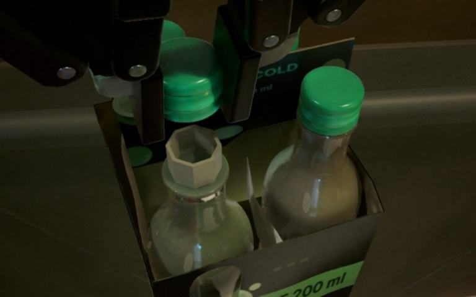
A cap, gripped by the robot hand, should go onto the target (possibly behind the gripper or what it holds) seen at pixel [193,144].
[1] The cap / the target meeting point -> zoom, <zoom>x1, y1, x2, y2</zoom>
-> <zoom>110, 20, 260, 170</zoom>
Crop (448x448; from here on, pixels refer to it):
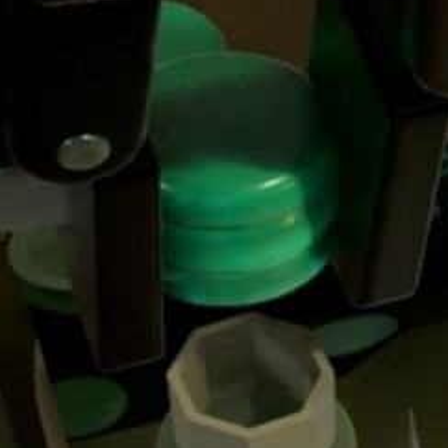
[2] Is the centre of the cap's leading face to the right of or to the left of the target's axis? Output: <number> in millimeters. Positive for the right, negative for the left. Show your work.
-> Bottom at (229, 229), target at (250, 372)
Gap along the axis ≈ 20.8 mm
Pushed straight on, it lands at (237, 348)
Its miss has a component of 11.0 px to the left
Scale that way ≈ 8.12 px/mm
Offset = 11.0 / 8.12 = 1.4 mm
Final answer: -1.4
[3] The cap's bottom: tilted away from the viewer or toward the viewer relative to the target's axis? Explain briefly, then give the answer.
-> If it were straight, the cap would be seen about 45° from end-on
It's seen about 47° from end-on
Its top leans 47 - 45 = 2° away from the viewer, so its bottom points toward the viewer
Final answer: toward
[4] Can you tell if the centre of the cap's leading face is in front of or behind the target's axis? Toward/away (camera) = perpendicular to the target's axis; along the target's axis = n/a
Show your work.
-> Bottom at (229, 229), target at (250, 372)
Gap along the axis ≈ 20.8 mm
Pushed straight on, it lands at (237, 348)
Its miss has a component of 24.5 px away from the viewer
Scale that way ≈ 6.09 px/mm
Offset = 24.5 / 6.09 = 4.0 mm
Final answer: behind
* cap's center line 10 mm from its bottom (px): (224, 163)
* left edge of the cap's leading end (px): (117, 236)
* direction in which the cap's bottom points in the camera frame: [-0.01, 0.67, 0.75]
